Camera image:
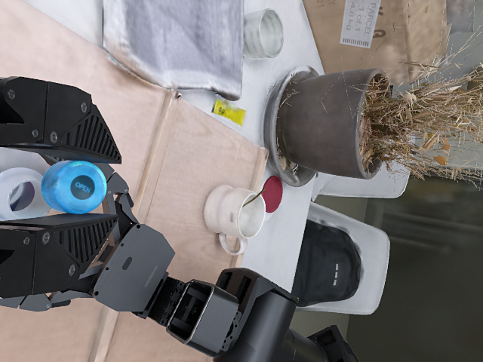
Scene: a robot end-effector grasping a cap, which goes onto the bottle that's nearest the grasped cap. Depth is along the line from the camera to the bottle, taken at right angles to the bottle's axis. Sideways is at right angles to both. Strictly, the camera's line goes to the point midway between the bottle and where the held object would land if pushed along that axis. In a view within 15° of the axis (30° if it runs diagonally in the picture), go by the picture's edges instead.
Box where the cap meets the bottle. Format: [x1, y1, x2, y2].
[0, 80, 190, 270]
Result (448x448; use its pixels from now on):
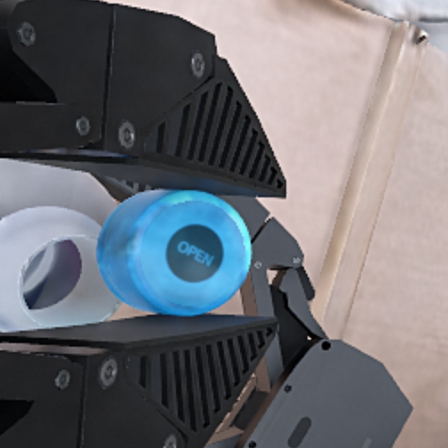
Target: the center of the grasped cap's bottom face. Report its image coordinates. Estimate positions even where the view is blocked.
(161, 251)
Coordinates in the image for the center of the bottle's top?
(74, 283)
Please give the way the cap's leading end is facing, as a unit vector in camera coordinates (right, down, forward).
[-0.79, -0.02, 0.62]
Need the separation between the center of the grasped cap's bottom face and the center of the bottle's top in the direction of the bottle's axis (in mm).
4 mm
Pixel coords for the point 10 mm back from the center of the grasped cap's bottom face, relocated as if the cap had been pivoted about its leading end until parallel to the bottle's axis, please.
(181, 256)
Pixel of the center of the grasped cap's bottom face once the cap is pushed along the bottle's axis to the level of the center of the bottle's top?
(153, 248)
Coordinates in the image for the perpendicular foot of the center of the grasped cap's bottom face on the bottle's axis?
(81, 286)
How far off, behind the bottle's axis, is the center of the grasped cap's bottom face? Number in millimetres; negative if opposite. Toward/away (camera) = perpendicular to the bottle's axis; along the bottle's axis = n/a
14
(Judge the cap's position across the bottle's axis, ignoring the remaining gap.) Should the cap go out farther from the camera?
No
